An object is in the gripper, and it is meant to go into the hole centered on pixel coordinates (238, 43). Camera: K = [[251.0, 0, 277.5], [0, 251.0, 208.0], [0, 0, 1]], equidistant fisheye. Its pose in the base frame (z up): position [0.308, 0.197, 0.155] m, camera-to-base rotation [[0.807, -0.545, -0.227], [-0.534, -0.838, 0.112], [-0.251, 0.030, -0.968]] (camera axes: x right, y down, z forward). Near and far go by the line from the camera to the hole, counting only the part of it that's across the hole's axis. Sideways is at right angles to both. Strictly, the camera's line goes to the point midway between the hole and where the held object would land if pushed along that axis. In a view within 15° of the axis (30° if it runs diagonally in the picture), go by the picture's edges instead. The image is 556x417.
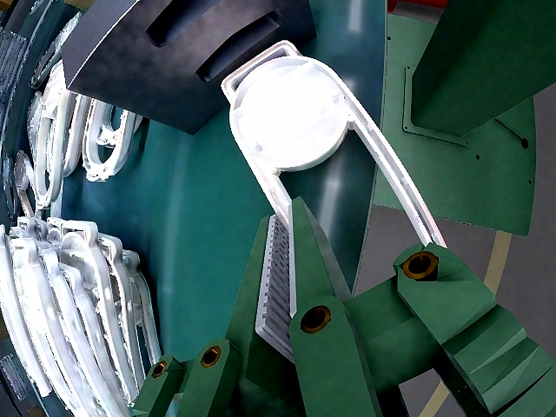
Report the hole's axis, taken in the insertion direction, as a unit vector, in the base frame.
[-0.05, 1.00, 0.00]
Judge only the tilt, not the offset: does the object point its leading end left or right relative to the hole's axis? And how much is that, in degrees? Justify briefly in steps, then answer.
Leading end at [254, 63]
50 mm back along its center line: [297, 124]
If it were straight, that would be at [306, 121]
The difference has a component of 8.2 px left
At about 1.9 px/mm, that's 8.2 / 1.9 = 4.3 mm
Its rear end leans asin(4.3 / 50) = 5° that way, so its leading end points right
Final answer: 5° right
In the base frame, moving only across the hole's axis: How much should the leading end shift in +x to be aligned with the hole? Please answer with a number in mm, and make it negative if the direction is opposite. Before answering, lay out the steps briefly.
Move right ≈ 1.3 mm, along [1.00, 0.05, 0.09]
Move away from the camera ≈ -15.5 mm, along [0.09, 0.00, -1.00]
x: 1.3 × 1.0 + -15.5 × 0.09 = -0.1 mm
Final answer: -0.1
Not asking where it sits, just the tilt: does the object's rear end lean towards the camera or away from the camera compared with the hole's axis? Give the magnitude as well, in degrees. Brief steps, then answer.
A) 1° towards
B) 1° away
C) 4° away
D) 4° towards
Leading end at [254, 63]
50 mm back along its center line: [297, 124]
If it were straight, that would be at [306, 121]
The difference has a component of 2.3 px towards the camera
At about 0.64 px/mm, that's 2.3 / 0.64 = 3.6 mm
Its rear end leans asin(3.6 / 50) = 4° that way, so its leading end points away from the camera
Final answer: D
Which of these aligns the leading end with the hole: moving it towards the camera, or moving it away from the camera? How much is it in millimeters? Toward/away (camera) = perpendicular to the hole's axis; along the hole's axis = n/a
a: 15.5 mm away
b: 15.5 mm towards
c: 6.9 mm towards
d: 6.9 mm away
b
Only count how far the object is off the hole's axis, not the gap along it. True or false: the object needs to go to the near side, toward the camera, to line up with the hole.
True
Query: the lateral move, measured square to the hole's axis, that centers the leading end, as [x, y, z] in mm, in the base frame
[0.0, 0.0, 15.5]
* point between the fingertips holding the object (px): [293, 229]
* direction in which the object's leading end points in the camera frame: [-0.48, -0.86, 0.16]
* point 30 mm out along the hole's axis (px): [268, 74]
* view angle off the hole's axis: 48°
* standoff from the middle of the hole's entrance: 7.3 mm
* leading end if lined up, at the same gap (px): [245, 50]
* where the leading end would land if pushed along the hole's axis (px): [248, 57]
